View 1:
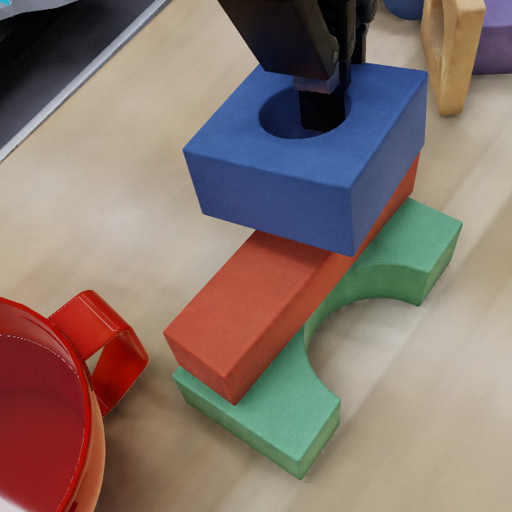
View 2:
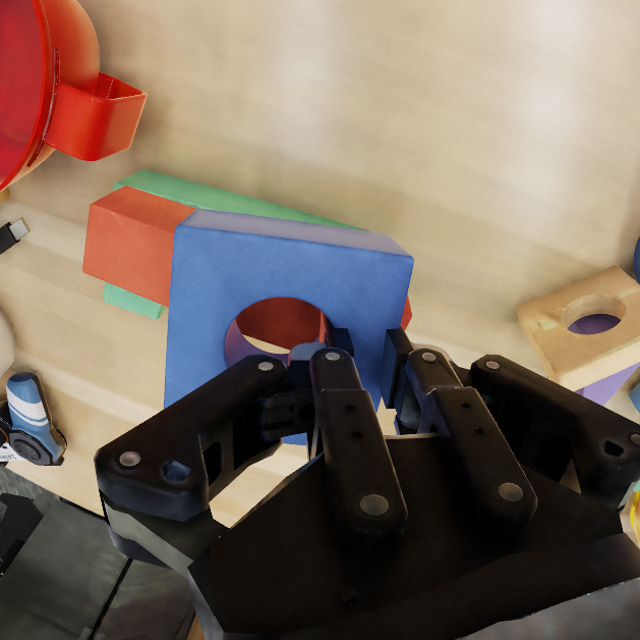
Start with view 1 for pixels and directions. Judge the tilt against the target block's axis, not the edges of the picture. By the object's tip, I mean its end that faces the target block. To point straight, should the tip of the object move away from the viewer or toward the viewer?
away
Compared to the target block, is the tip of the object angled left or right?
Right.
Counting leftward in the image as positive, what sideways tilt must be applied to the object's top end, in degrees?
-4°
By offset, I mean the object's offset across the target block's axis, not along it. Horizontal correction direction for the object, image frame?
left
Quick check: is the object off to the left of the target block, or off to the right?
It's off to the right.
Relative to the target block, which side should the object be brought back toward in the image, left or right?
Left
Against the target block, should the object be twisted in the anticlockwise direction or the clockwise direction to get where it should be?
clockwise
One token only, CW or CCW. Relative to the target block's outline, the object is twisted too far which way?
CCW
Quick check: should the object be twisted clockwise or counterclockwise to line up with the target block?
clockwise
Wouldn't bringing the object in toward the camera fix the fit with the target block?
Yes
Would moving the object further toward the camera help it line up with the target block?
Yes
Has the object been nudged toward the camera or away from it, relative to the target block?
Away from it
